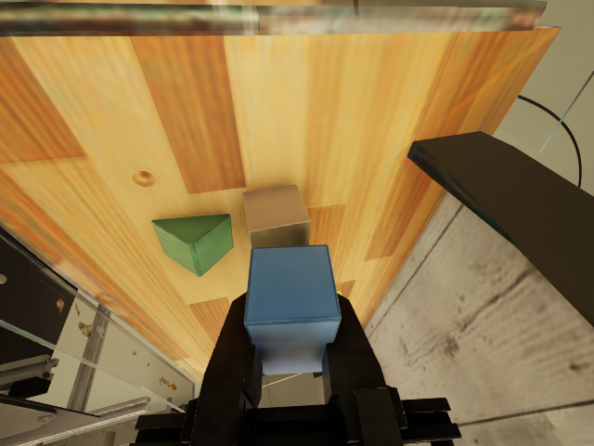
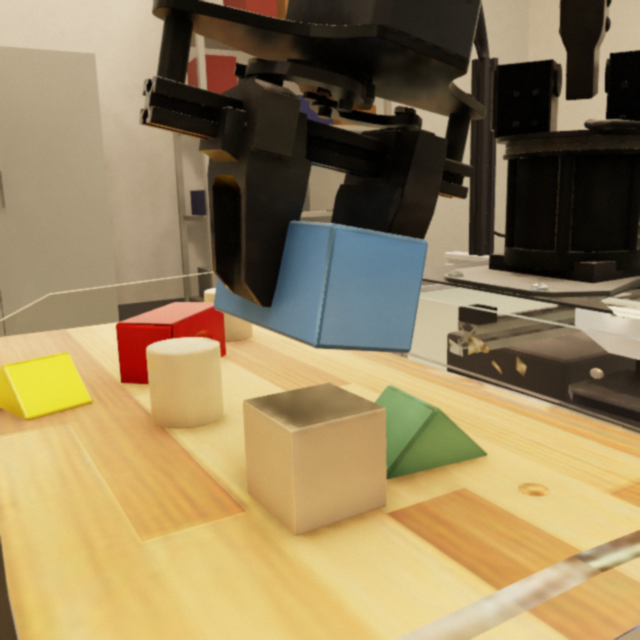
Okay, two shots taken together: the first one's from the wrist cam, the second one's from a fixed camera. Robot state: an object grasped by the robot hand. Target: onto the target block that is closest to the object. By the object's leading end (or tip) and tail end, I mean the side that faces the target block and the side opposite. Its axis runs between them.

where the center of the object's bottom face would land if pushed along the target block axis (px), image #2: (304, 399)
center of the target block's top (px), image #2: (312, 403)

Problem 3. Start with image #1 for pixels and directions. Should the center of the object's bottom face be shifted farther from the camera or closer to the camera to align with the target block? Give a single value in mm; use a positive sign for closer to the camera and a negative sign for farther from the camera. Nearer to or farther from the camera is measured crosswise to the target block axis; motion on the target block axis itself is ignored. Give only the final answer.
4.3

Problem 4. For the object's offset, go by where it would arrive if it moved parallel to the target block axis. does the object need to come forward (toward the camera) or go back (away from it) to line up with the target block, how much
forward, 4.3 mm
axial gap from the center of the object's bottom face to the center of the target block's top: 20.1 mm
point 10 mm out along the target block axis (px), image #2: (310, 368)
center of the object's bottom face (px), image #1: (291, 286)
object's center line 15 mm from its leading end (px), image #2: (309, 275)
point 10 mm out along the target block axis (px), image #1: (286, 262)
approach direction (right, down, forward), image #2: [0.03, 0.98, 0.19]
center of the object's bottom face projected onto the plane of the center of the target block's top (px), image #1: (282, 251)

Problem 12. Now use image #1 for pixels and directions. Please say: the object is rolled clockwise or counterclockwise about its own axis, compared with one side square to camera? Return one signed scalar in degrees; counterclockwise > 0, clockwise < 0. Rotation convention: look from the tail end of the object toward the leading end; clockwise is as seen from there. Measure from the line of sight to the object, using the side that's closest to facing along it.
-0.3

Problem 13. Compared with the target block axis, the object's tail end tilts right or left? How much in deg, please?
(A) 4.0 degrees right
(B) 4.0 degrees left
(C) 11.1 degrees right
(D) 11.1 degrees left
D

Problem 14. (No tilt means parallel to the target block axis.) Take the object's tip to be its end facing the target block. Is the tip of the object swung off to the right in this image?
Yes.

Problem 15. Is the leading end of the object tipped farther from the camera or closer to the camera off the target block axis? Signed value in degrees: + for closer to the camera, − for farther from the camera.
-2.1

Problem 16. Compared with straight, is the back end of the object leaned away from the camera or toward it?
Toward the camera
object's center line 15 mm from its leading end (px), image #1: (292, 318)
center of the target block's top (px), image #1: (282, 246)
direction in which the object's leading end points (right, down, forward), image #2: [-0.14, 0.98, 0.10]

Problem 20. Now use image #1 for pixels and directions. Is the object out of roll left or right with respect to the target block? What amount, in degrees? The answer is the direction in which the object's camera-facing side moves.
0.5 degrees left
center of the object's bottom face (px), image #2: (302, 329)
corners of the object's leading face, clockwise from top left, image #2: (211, 309), (293, 316), (411, 354), (314, 349)
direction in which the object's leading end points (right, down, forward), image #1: [-0.05, -0.72, 0.69]

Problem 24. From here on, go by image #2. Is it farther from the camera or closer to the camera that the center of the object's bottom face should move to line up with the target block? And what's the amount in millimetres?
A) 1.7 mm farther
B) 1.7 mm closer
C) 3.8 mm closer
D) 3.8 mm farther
C
